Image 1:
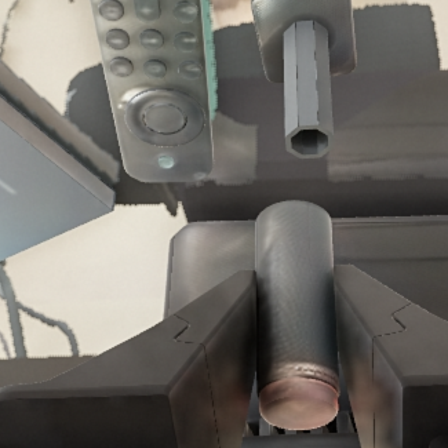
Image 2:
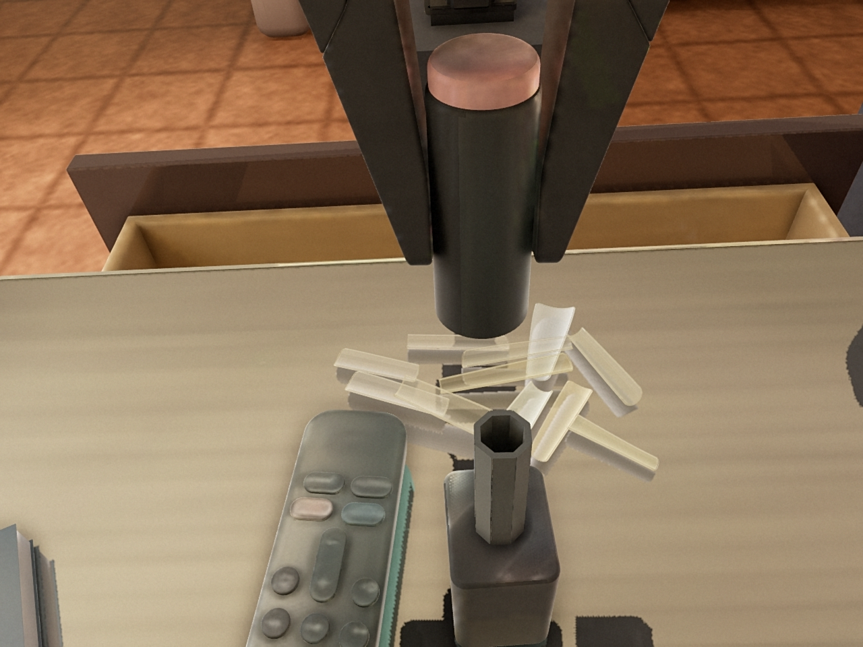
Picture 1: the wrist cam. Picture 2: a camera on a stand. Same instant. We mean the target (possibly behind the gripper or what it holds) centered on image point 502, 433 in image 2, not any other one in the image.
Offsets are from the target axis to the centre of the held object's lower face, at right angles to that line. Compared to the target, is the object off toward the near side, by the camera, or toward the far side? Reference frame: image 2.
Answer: Toward the far side, 7 mm.
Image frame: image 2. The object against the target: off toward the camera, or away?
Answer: away
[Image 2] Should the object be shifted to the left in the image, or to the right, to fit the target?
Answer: It should be shifted to the right.
